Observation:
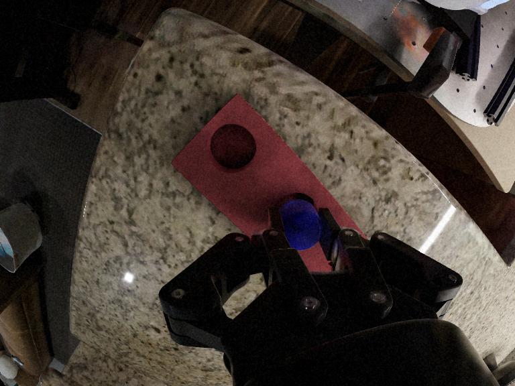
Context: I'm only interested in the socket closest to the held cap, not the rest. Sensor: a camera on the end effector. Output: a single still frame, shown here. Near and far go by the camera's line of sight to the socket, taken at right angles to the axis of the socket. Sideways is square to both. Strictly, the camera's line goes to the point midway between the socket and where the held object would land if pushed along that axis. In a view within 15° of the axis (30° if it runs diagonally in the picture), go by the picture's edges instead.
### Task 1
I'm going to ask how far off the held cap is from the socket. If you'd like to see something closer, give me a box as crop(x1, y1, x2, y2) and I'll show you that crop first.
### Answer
crop(250, 160, 350, 260)
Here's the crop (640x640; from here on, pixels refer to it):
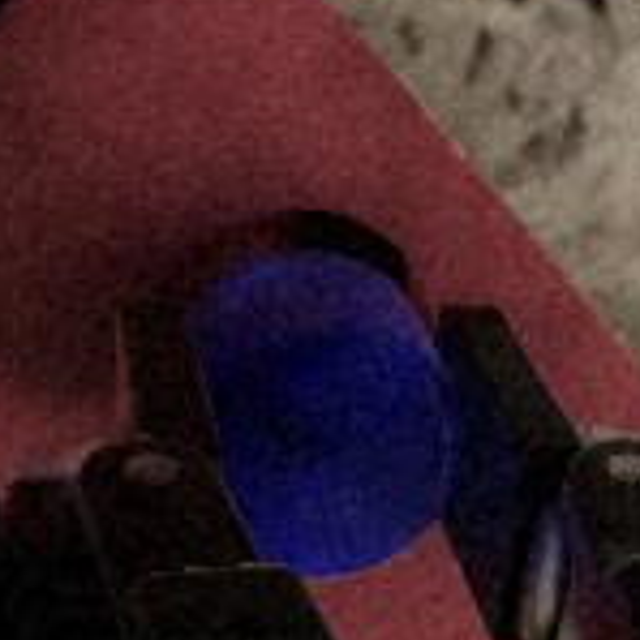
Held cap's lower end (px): [297, 372]
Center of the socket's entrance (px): [289, 348]
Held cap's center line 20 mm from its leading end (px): [326, 454]
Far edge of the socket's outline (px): [330, 470]
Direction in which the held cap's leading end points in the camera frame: [-0.01, -0.33, 0.94]
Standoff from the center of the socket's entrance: 3.0 mm
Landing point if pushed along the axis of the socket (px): [293, 362]
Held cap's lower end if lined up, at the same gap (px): [293, 359]
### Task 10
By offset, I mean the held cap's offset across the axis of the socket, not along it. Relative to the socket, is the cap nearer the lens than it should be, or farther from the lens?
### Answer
Farther
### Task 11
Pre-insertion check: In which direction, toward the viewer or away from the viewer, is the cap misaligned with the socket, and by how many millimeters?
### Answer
Away from the viewer, 1.8 mm
